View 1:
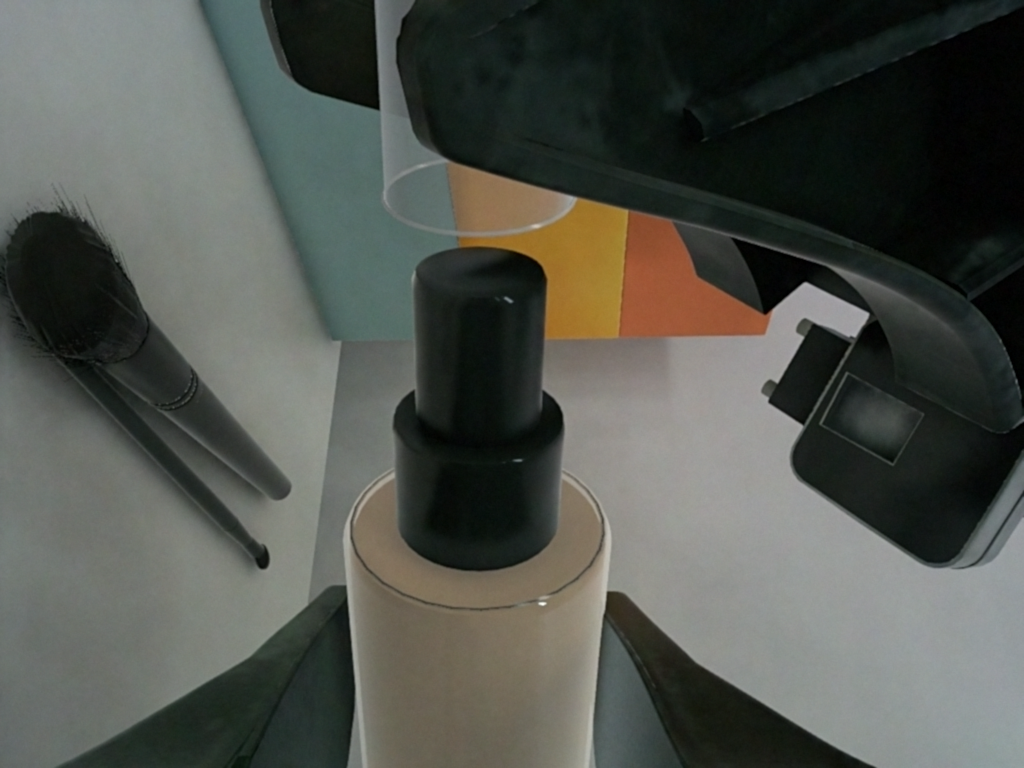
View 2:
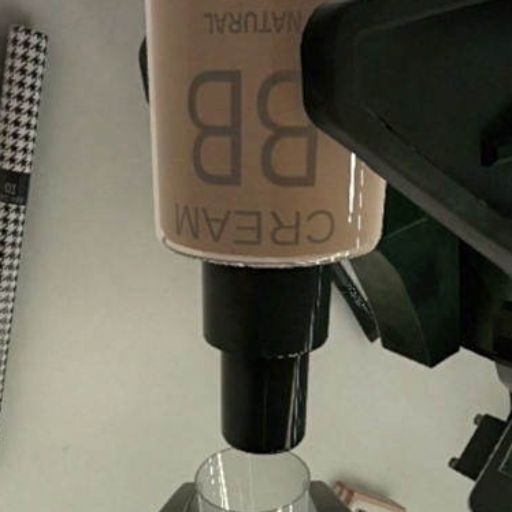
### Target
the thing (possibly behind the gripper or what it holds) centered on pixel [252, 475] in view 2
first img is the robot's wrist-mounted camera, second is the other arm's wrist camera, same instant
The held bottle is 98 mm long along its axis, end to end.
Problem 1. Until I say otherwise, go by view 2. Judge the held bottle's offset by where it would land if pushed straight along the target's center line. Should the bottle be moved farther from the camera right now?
No

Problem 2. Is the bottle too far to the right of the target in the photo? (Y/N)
Y

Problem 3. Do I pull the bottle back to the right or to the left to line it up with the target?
left

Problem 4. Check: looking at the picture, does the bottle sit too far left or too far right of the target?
Too far right

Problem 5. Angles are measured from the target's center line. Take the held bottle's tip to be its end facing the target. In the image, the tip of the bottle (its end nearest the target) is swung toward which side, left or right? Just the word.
left

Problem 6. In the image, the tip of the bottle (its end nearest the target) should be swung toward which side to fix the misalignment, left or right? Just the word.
right

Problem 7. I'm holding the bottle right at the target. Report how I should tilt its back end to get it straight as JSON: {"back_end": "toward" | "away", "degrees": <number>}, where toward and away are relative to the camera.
{"back_end": "toward", "degrees": 4}

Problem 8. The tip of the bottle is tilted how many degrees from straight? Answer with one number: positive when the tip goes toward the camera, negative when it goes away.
+4°

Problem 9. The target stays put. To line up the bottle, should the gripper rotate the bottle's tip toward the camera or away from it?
Rotate the tip 4° away from the camera.
